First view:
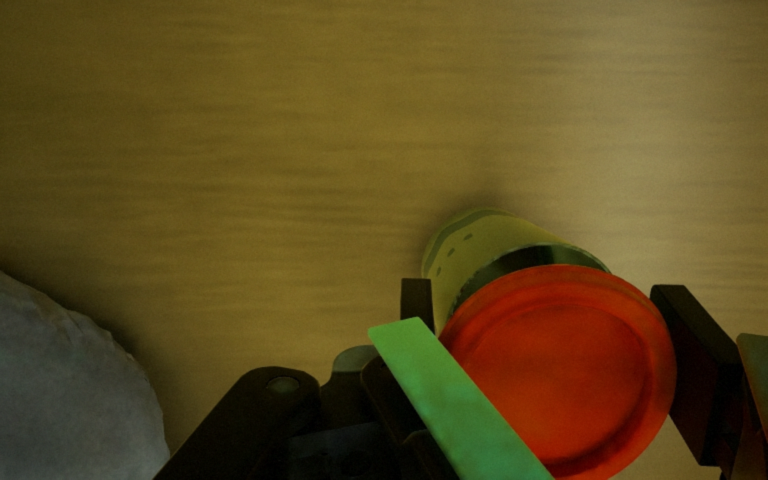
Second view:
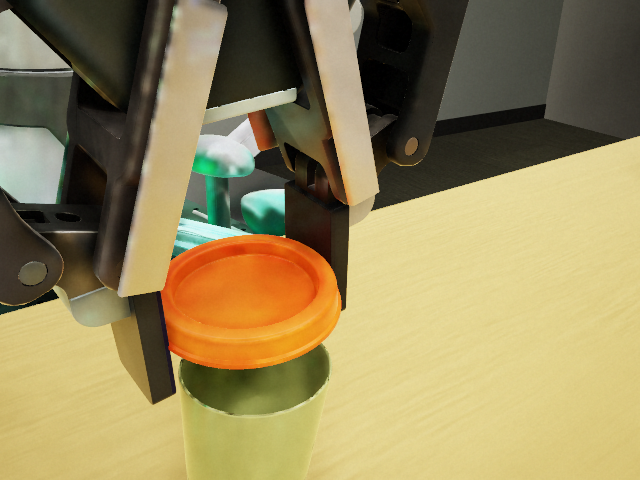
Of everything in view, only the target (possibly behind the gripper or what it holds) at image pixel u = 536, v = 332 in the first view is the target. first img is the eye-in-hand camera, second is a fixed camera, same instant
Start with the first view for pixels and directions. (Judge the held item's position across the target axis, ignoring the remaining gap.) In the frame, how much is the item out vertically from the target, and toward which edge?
1.3 mm, toward the bottom edge
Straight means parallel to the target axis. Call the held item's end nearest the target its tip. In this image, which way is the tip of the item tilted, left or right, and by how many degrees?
Right, 4.4 degrees
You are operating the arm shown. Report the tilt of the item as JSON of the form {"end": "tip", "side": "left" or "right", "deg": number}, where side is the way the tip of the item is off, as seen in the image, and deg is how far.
{"end": "tip", "side": "right", "deg": 4.4}
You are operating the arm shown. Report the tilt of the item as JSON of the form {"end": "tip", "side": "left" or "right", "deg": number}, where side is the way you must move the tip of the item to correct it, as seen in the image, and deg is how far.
{"end": "tip", "side": "left", "deg": 4.4}
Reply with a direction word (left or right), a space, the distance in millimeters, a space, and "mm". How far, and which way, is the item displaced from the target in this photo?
left 3.1 mm
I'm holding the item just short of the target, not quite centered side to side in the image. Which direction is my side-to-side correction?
Rightward.
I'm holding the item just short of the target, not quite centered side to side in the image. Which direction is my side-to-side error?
Leftward.
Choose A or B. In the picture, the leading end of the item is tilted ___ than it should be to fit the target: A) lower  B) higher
B
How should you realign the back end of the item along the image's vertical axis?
Tilt it up
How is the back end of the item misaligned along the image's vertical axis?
Tilted down
